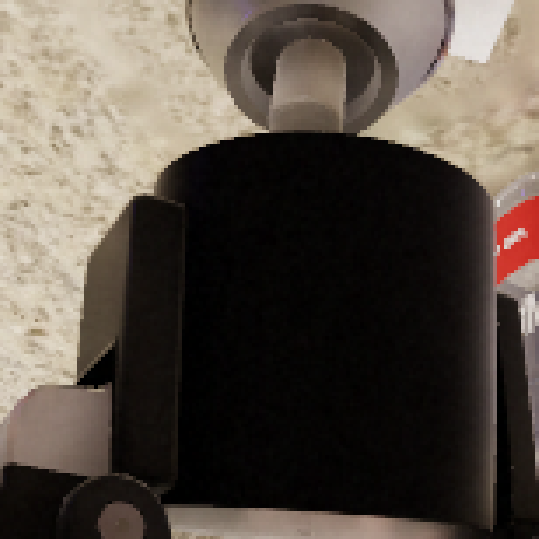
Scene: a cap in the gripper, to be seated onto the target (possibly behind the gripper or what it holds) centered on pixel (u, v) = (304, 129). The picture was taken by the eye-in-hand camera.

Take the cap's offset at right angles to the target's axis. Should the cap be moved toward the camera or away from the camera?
toward the camera

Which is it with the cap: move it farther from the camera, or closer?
Move it closer to the camera, 3 mm.

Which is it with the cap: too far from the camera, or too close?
Too far from the camera, 3 mm.

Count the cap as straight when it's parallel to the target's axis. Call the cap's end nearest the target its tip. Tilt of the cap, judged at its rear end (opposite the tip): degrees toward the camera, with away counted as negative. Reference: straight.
-20°

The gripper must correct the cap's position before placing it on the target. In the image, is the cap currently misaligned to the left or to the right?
To the right

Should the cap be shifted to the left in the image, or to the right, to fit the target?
It should be shifted to the left.
